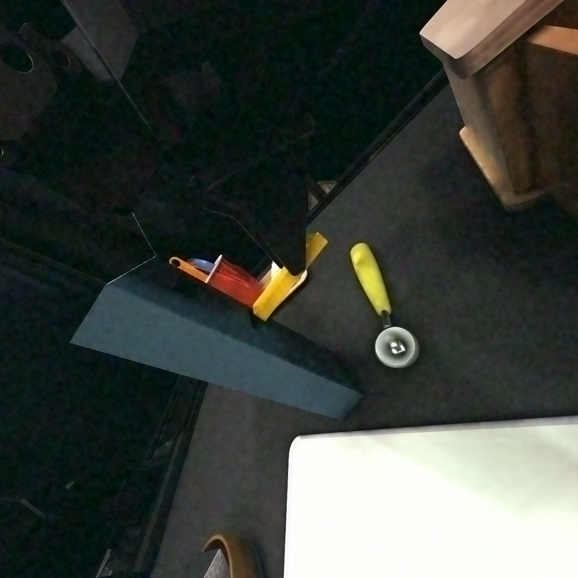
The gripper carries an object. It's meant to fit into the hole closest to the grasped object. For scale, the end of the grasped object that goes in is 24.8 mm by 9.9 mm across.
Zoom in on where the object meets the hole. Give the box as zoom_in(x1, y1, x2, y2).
zoom_in(190, 210, 350, 370)
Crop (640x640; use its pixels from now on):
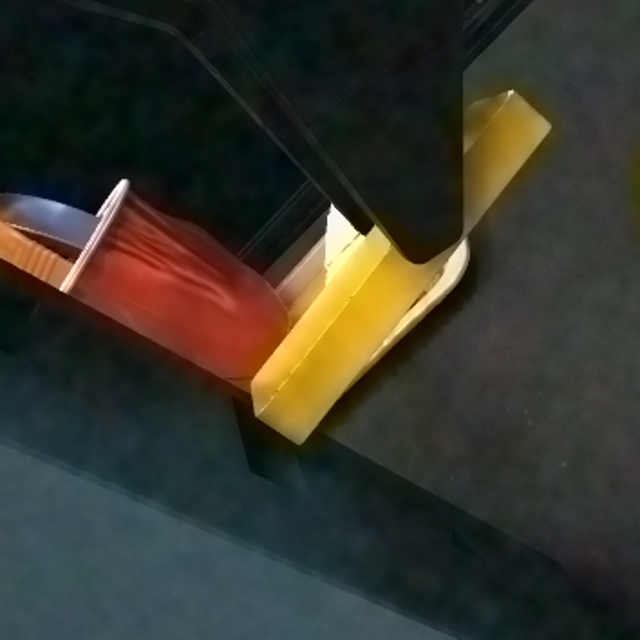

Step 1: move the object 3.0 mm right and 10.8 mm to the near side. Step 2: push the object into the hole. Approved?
No. Tilt the object's tail end 5° to the near side, pivoting on its leading end. Twist it 11° counterclockwise, as seen from its tail end. Then make that move, and guide it straight in.

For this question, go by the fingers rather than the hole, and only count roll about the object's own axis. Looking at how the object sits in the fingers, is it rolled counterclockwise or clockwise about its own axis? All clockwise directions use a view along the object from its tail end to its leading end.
Clockwise

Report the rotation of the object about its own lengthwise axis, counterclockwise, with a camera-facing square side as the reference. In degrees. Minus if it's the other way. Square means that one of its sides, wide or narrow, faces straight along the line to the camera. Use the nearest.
14

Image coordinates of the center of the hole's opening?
(269, 444)

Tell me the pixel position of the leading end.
(271, 414)

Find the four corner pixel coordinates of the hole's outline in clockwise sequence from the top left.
(230, 394), (284, 423), (313, 502), (249, 471)

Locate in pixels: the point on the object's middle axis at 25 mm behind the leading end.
(350, 313)

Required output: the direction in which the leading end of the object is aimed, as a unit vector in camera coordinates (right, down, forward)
[-0.62, 0.79, 0.01]

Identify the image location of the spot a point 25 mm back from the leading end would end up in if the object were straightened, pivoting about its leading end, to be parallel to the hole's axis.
(347, 313)

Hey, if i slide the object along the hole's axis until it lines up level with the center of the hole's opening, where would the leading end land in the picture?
(267, 420)
